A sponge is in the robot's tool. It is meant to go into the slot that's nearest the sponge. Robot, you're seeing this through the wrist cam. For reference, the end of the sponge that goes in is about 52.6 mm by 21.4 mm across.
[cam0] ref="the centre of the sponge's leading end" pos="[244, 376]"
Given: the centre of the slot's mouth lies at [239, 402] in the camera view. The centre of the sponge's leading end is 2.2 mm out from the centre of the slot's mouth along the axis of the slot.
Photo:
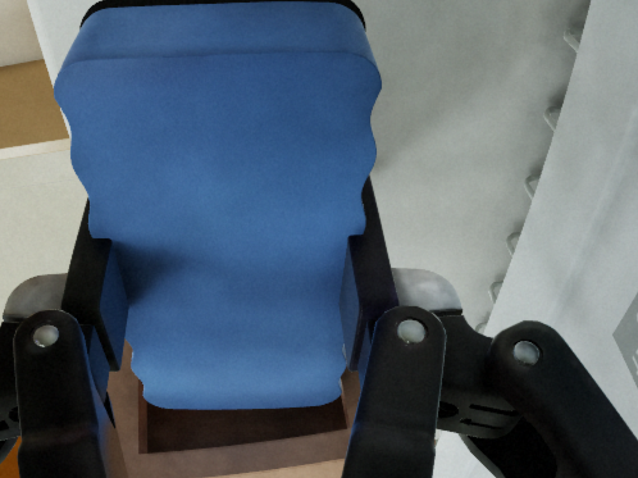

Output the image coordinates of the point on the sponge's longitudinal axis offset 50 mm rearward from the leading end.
[234, 257]
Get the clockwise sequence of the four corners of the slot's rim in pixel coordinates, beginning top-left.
[138, 374], [335, 348], [352, 427], [137, 455]
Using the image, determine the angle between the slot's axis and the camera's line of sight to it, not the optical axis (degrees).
29°
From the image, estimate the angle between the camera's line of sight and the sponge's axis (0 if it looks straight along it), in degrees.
31°
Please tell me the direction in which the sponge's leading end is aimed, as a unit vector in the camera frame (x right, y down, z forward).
[0.01, 0.79, 0.61]
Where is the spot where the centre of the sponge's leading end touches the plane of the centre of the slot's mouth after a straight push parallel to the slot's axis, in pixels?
[245, 380]
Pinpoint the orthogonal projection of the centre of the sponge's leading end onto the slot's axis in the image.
[238, 398]
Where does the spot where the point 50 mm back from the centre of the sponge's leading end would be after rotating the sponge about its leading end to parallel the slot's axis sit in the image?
[216, 259]
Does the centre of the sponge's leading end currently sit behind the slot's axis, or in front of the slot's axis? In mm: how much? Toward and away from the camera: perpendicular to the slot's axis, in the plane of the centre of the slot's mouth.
behind, 6 mm
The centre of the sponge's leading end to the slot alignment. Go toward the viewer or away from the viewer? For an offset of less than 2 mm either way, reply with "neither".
toward
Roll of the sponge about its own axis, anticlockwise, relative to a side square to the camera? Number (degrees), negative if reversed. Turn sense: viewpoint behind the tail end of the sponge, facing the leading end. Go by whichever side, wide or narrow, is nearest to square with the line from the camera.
-4
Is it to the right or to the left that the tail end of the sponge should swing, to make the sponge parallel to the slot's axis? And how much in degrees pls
left, 4°
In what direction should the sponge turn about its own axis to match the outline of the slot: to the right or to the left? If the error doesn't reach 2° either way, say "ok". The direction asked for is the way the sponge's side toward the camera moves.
right
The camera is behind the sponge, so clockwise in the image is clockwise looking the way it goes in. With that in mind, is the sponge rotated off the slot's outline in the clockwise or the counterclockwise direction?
It's rotated off in the clockwise direction.
